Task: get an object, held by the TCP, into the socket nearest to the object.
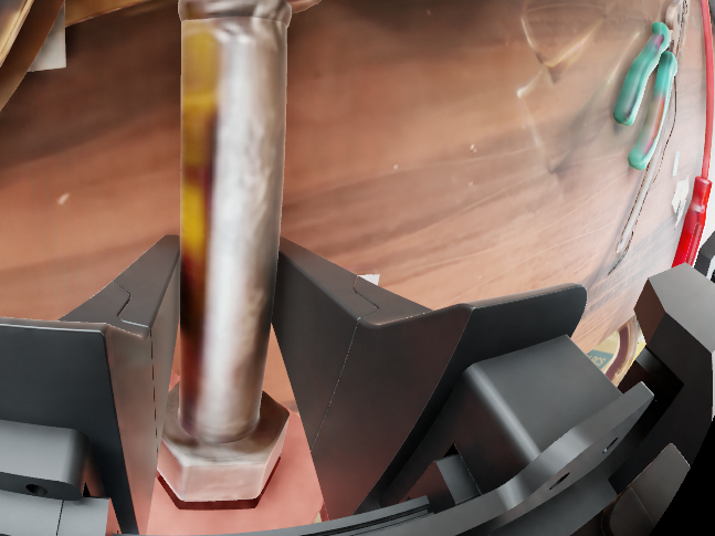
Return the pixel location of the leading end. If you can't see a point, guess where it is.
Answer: (215, 456)

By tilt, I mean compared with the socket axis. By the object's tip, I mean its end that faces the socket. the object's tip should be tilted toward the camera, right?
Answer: no

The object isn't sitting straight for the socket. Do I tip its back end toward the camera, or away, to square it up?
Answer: Toward

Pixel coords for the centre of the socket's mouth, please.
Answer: (213, 459)

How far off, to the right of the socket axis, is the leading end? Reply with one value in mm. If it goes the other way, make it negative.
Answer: 0.2

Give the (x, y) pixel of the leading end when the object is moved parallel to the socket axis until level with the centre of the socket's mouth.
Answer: (214, 460)

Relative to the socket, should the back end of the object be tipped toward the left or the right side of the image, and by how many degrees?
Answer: Toward the right side, 5 degrees

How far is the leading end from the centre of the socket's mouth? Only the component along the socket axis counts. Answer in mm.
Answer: 2.2 mm
